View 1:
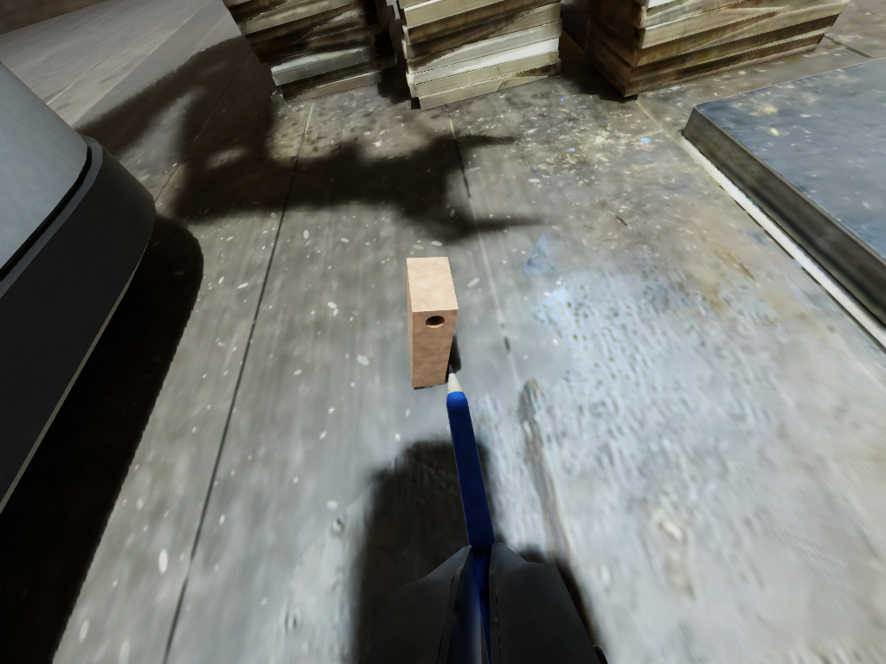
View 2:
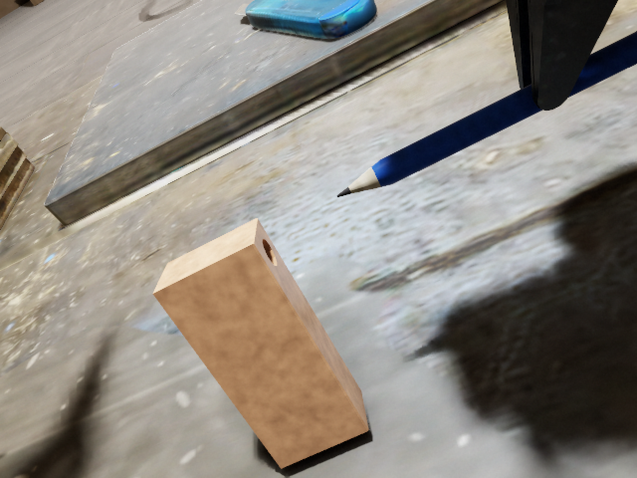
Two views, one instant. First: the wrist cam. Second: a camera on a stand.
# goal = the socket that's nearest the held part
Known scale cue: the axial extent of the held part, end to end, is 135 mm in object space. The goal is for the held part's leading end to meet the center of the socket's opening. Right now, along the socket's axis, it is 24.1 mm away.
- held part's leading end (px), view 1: [450, 365]
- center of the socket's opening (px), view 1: [435, 321]
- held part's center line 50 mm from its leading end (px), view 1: [477, 516]
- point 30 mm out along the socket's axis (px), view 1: [445, 385]
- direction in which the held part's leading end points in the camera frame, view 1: [-0.15, -0.82, 0.55]
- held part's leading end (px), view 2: [337, 196]
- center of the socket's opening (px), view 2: [269, 252]
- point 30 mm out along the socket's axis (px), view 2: [365, 205]
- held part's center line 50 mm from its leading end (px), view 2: [505, 112]
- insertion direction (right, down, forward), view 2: [-0.89, 0.44, 0.14]
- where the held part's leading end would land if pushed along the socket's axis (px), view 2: [261, 234]
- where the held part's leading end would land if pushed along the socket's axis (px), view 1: [441, 314]

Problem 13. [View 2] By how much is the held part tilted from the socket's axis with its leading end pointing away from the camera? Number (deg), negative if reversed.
-1

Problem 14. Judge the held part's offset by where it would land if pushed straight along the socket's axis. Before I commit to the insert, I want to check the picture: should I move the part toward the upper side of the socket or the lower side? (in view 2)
Move it toward the lower side in the picture.
